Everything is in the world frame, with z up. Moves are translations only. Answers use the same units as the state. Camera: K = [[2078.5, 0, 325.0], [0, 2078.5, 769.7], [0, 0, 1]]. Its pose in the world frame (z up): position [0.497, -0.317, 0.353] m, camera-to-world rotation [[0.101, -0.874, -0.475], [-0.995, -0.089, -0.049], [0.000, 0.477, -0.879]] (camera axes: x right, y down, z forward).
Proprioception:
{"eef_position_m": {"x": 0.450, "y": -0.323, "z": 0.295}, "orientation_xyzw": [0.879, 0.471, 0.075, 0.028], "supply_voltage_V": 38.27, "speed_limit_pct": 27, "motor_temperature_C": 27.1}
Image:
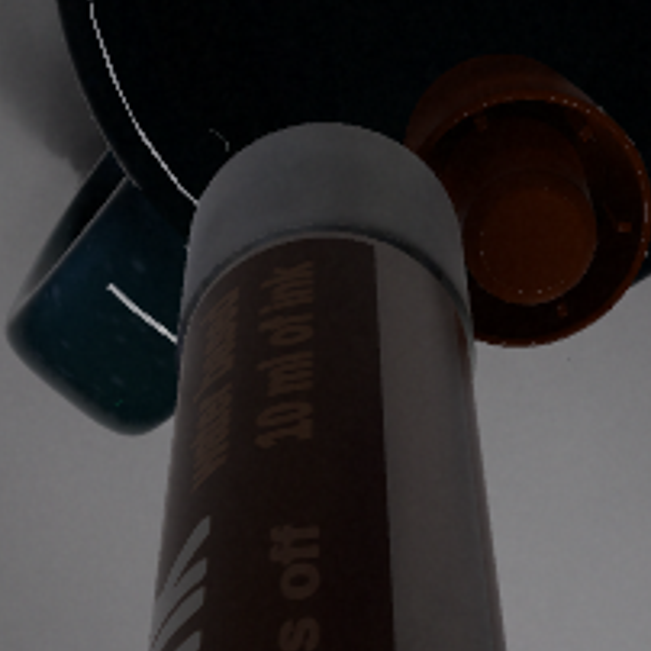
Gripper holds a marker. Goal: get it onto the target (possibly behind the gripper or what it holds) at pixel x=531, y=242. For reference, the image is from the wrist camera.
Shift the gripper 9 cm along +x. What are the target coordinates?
{"x": 0.540, "y": -0.323, "z": 0.295}
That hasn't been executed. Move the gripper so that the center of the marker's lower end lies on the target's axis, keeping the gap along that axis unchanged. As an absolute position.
{"x": 0.451, "y": -0.337, "z": 0.295}
